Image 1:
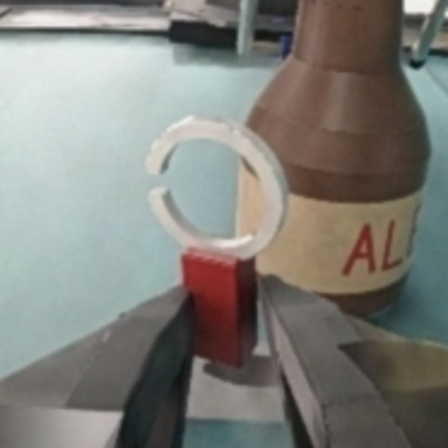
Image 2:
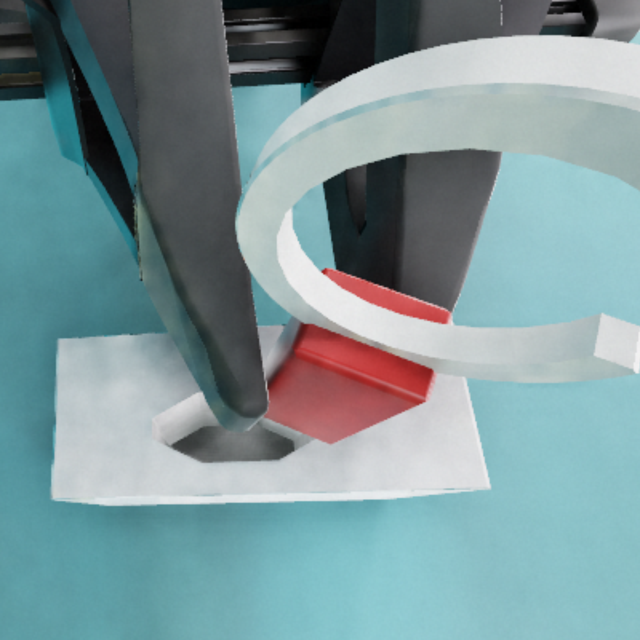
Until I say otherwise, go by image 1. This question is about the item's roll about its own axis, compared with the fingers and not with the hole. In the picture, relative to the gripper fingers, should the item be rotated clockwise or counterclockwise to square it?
It should be rotated counterclockwise.

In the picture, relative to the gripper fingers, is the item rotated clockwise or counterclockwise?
It's rotated clockwise.

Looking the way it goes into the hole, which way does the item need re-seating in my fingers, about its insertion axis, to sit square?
Counterclockwise

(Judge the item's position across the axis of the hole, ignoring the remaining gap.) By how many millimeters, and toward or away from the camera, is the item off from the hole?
3.2 mm toward the camera.

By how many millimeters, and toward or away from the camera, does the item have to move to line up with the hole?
3.2 mm away from the camera.

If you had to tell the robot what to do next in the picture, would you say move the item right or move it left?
I'd say move it right.

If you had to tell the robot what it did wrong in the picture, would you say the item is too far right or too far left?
I'd say it's too far left.

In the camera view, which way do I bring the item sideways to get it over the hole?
To the right

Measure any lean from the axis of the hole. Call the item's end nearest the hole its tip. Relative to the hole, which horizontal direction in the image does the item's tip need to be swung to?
Left

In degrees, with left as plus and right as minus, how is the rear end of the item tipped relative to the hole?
+5°

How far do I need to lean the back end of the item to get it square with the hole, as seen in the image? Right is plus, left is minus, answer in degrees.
5°
